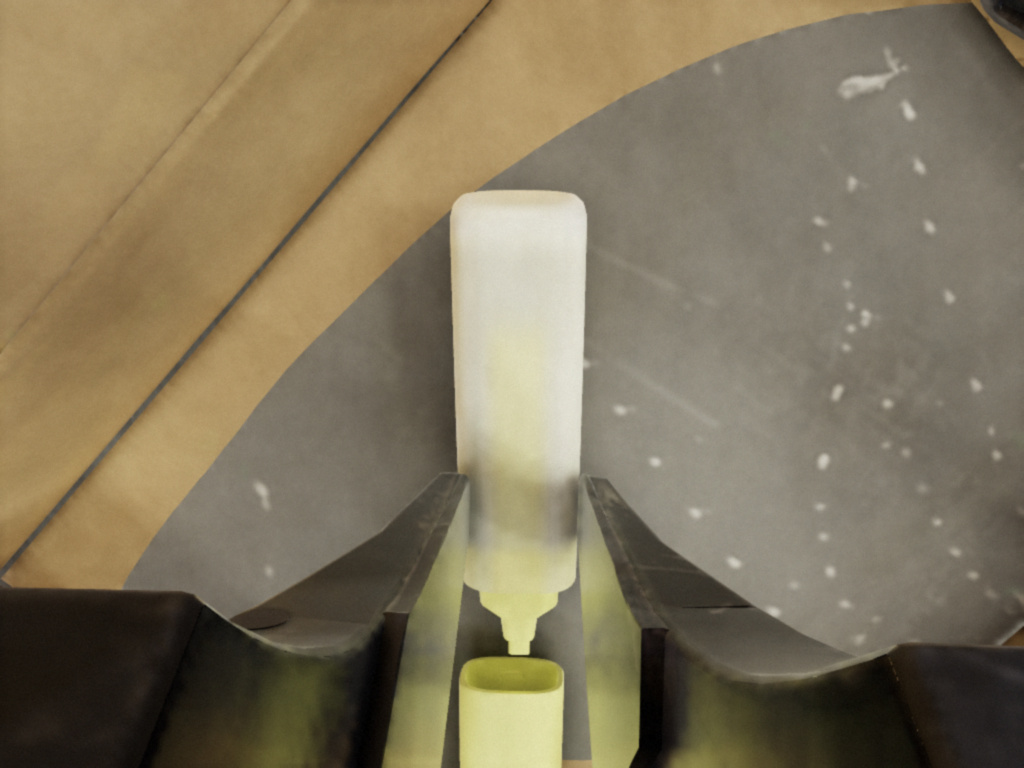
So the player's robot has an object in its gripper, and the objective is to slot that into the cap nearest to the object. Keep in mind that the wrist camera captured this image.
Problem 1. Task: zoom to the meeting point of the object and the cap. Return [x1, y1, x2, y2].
[360, 488, 640, 768]
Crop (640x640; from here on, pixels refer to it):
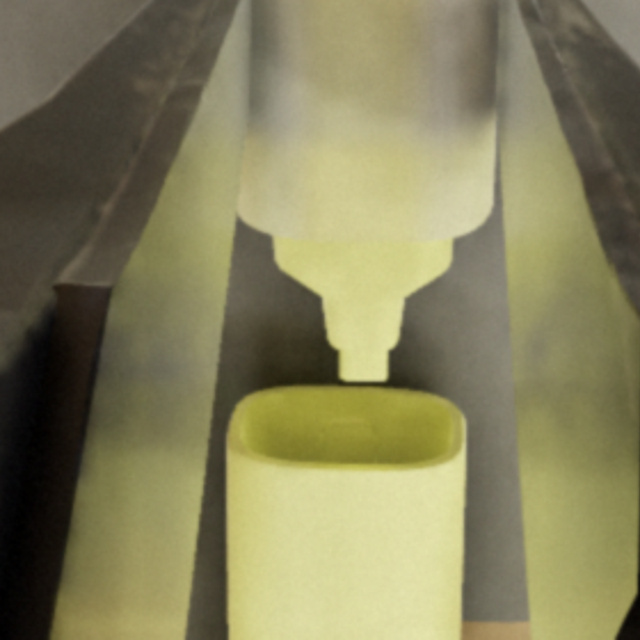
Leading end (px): [363, 377]
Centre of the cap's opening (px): [347, 426]
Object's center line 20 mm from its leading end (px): [363, 211]
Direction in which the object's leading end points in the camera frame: [0.00, 0.91, 0.42]
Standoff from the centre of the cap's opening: 7.6 mm
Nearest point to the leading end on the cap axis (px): [347, 355]
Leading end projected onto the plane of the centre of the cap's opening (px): [362, 449]
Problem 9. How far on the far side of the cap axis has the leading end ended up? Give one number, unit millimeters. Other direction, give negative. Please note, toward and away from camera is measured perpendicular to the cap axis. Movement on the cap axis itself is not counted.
-4.2
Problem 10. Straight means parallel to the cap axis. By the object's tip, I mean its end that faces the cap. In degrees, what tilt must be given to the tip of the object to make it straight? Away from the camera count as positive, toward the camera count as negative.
-15.8°
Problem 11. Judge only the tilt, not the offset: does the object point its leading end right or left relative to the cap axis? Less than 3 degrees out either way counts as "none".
none
